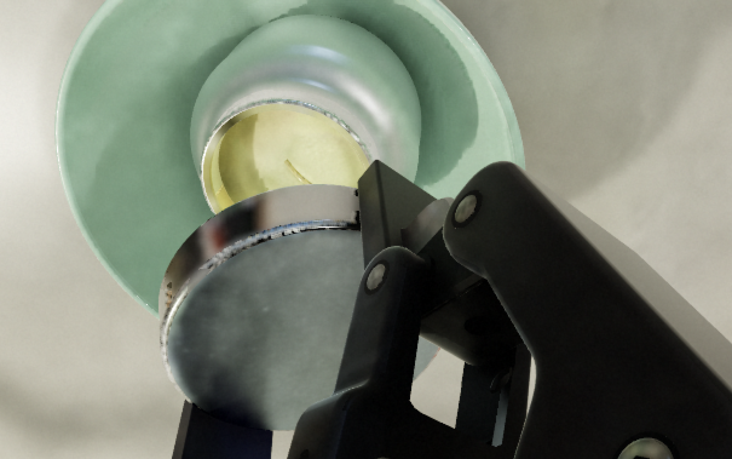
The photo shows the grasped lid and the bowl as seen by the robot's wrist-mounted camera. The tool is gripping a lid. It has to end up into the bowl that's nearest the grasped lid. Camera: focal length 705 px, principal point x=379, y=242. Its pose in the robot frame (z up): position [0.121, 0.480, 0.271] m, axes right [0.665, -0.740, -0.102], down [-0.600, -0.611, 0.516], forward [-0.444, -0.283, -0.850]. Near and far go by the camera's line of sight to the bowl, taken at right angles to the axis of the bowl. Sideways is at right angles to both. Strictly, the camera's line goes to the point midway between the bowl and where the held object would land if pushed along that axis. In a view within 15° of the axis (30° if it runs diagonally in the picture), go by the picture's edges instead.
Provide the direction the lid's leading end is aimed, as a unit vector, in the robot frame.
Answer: [-0.12, 0.34, -0.93]
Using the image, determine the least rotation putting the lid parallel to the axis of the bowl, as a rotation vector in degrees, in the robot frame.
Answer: [-20, -7, 0]
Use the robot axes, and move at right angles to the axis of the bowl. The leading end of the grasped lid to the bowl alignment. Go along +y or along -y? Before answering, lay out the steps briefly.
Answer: Move right ≈ -15.0 mm, along [0.34, -0.94, 0.00]
Move farther from the camera ≈ 15.5 mm, along [-0.94, -0.34, 0.00]
y: -15.0 × -0.94 + 15.5 × -0.34 = 8.8 mm
Answer: +y
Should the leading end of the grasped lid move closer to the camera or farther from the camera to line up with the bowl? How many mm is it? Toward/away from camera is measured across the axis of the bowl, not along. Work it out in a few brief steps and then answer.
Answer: Leading end at x=303, y=298, bowl at x=285, y=192
Gap along the axis ≈ 67.9 mm
Pushed straight in, it lands at x=346, y=171
Its miss has a component of 43.2 px closer to the camera
Scale that way ≈ 2.79 px/mm
Offset = 43.2 / 2.79 = 15.5 mm
Answer: 15.5 mm farther
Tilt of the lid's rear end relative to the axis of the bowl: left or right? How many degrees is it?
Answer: 21 degrees right
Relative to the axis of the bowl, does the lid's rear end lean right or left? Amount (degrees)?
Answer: 21 degrees right
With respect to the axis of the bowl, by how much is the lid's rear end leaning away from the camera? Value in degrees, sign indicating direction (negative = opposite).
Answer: 0
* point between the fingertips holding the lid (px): x=309, y=288
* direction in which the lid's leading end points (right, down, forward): [-0.24, -0.62, 0.75]
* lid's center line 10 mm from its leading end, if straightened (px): x=295, y=325
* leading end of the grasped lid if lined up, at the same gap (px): x=224, y=323
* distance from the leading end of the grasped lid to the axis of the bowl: 21.6 mm
